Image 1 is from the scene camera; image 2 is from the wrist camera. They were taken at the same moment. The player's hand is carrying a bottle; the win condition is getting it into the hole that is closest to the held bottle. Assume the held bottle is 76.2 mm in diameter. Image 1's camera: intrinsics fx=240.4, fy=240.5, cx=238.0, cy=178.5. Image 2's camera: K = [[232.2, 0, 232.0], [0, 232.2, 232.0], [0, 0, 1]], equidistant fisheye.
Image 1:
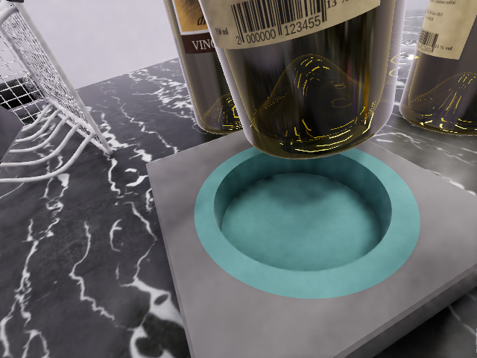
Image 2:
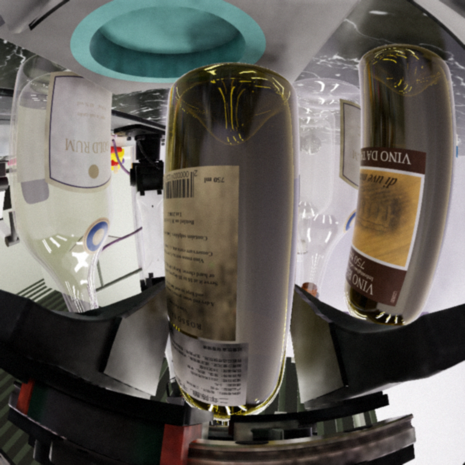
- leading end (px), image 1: (311, 117)
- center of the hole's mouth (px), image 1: (295, 193)
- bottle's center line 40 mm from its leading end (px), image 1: (302, 41)
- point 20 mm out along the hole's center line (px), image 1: (295, 157)
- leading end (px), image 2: (233, 93)
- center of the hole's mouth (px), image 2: (167, 51)
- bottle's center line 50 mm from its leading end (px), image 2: (231, 172)
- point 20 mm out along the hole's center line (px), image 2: (164, 86)
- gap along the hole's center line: 14.5 mm
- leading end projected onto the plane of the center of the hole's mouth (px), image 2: (233, 73)
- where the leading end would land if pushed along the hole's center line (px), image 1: (310, 140)

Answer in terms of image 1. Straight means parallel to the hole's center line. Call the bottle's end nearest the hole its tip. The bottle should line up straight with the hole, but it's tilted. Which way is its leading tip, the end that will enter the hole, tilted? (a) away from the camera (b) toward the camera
a

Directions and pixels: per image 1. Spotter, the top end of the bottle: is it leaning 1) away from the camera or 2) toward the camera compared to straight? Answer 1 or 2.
2

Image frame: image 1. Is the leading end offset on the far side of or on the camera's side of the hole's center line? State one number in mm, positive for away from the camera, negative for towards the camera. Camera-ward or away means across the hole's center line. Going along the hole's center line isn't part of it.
46.2

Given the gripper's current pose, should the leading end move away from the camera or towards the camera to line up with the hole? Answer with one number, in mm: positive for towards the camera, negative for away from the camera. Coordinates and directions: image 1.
46.2

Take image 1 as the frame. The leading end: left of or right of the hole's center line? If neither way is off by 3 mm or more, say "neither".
right

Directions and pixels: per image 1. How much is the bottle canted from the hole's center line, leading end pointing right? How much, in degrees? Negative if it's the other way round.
8

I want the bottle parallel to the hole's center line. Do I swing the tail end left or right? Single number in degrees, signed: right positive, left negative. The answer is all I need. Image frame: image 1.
8
